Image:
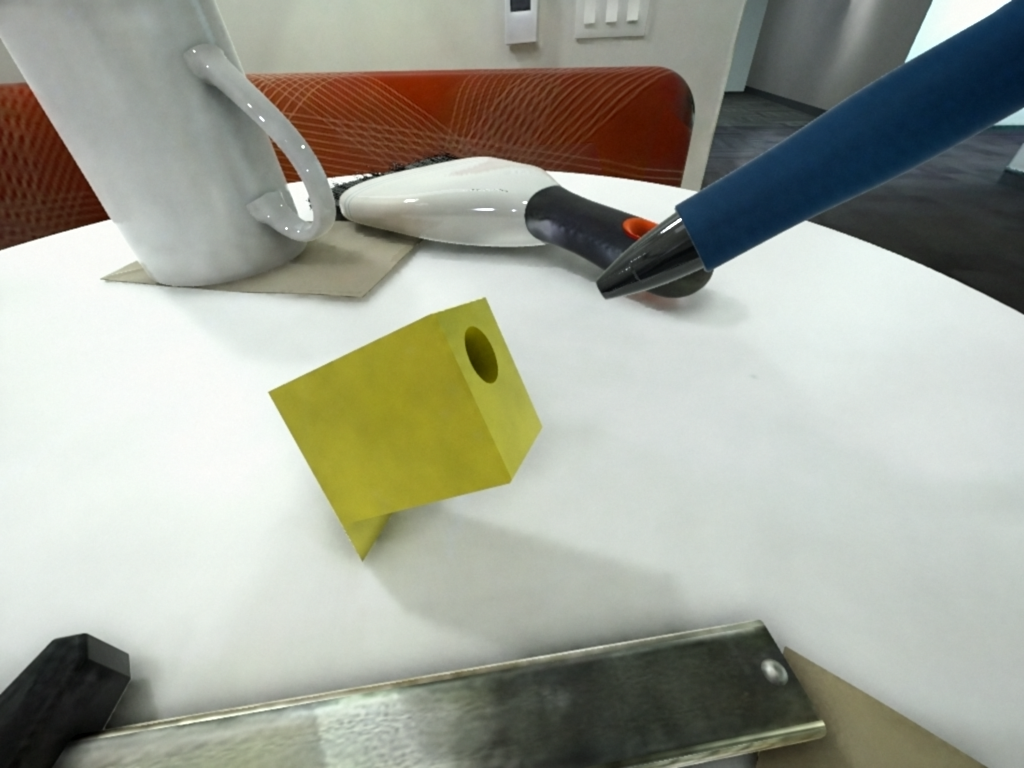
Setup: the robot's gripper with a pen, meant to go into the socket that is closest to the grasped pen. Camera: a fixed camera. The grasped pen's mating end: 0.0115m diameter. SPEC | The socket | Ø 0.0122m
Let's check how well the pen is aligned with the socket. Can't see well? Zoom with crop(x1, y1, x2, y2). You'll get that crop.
crop(330, 0, 840, 510)
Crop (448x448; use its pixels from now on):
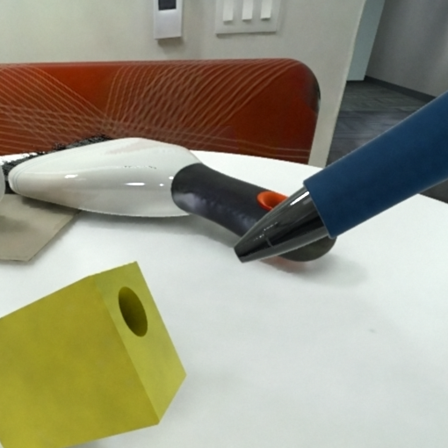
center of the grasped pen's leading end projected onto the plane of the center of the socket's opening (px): [127, 301]
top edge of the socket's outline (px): [123, 286]
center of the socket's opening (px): [133, 311]
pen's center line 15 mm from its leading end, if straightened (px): [317, 221]
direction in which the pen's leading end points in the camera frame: [-0.80, 0.40, 0.45]

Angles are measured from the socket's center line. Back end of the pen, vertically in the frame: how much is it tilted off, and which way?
7°, up

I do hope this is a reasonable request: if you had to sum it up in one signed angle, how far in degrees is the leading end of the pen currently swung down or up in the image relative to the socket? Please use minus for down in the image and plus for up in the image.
-7°

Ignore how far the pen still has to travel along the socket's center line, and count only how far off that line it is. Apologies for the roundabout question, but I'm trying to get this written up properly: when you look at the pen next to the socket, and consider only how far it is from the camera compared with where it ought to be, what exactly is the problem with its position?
It's too close to the camera

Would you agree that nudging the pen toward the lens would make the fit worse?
Yes
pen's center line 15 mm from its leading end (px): [313, 212]

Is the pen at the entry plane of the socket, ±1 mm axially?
no
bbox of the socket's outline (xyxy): [118, 286, 147, 336]

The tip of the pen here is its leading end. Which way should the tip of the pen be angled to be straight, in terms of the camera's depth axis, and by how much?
Toward the camera, 3°

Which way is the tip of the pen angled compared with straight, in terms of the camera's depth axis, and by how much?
Away from the camera, 3°
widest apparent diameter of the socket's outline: 54 px
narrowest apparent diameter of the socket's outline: 23 px
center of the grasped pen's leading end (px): [237, 255]
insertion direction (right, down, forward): [-0.87, 0.31, 0.39]
